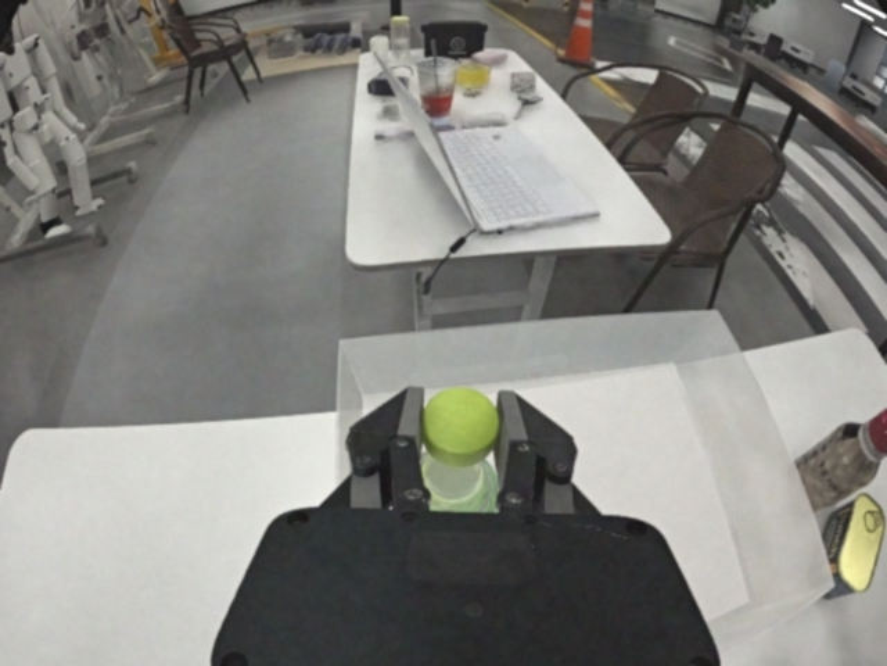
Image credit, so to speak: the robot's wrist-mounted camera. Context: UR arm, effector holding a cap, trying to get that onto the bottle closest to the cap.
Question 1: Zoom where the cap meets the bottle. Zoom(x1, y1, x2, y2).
zoom(380, 370, 530, 520)
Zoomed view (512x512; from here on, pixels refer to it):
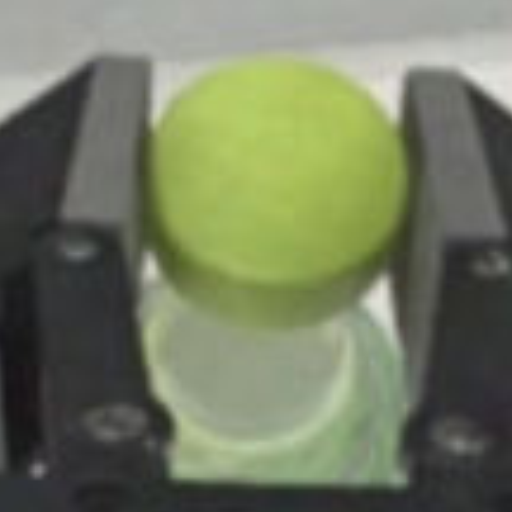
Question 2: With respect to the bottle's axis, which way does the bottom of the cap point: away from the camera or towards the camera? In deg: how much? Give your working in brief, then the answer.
Bottom at [271, 213]
10 mm back along its center line: [276, 174]
If it were straight, that would be at [276, 175]
The difference has a component of 0.9 px away from the camera
At about 8.04 px/mm, that's 0.9 / 8.04 = 0.1 mm
Its tail end leans asin(0.1 / 10) = 1° that way, so its bottom points towards the camera
Answer: 1 degree towards
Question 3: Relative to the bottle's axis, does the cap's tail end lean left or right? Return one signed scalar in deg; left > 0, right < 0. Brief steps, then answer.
Bottom at [271, 213]
10 mm back along its center line: [276, 174]
If it were straight, that would be at [276, 175]
The difference has a component of 0.1 px left
At about 9.07 px/mm, that's 0.1 / 9.07 = 0.0 mm
Its tail end leans asin(0.0 / 10) = 0° that way
Answer: 0
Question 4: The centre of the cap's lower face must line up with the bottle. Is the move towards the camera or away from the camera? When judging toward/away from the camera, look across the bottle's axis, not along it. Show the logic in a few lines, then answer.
Bottom at [271, 213], bottle at [252, 326]
Gap along the axis ≈ 30.2 mm
Pushed straight on, it lands at [259, 308]
Its miss has a component of 19.7 px away from the camera
Scale that way ≈ 6.89 px/mm
Offset = 19.7 / 6.89 = 2.9 mm
Answer: Towards
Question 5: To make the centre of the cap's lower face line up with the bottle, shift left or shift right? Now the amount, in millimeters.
0.7 mm left
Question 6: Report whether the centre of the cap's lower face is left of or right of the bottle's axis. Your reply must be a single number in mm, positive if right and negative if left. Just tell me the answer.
0.7
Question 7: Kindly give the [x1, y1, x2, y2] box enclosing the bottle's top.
[157, 240, 346, 417]
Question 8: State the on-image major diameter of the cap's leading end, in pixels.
258
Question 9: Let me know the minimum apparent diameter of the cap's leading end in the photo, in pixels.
229
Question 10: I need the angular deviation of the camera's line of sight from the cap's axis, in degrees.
26
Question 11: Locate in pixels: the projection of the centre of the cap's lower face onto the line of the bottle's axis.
[263, 234]
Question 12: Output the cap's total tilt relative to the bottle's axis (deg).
1
